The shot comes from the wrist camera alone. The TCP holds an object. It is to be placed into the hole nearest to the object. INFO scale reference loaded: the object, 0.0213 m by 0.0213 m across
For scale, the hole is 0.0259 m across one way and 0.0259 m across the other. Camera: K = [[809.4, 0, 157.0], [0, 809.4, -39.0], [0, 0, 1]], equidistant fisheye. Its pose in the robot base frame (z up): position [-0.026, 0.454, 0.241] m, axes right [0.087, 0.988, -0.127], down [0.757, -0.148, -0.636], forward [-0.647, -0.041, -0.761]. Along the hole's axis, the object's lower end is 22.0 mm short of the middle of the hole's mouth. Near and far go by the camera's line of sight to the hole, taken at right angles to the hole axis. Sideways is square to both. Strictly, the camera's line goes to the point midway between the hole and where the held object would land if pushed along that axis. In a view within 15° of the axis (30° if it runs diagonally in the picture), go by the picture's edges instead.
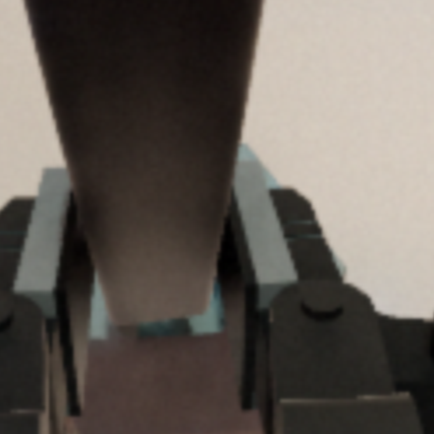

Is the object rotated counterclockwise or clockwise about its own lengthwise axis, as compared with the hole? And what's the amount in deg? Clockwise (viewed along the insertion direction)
Counterclockwise, 6°
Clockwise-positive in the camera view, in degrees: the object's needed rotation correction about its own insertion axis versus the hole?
6°
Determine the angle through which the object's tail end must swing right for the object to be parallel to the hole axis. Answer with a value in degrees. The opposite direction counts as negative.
-6
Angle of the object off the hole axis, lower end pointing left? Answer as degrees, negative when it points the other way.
6
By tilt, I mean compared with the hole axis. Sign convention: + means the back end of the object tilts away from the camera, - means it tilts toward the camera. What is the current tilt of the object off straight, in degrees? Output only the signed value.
-4
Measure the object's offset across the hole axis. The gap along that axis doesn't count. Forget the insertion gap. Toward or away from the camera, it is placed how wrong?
Too much toward the camera
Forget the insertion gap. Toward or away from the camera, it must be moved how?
Away from the camera
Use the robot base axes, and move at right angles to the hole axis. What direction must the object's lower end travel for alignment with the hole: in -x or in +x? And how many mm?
-x, 4.1 mm
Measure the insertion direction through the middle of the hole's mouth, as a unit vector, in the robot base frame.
[0.00, 0.00, -1.00]
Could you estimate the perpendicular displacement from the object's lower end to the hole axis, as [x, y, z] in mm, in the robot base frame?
[-4.1, 1.4, 0.0]
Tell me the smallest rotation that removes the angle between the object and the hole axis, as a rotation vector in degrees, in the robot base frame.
[6, -2, 0]
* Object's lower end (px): (153, 273)
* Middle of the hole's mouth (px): (170, 284)
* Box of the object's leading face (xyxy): [98, 221, 211, 327]
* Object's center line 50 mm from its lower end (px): (148, 186)
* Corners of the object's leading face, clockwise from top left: (98, 234), (195, 221), (211, 313), (110, 327)
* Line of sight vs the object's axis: 16°
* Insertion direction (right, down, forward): [0.13, 0.64, 0.76]
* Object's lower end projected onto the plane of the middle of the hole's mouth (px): (165, 301)
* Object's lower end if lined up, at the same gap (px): (158, 255)
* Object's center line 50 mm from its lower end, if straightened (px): (112, 179)
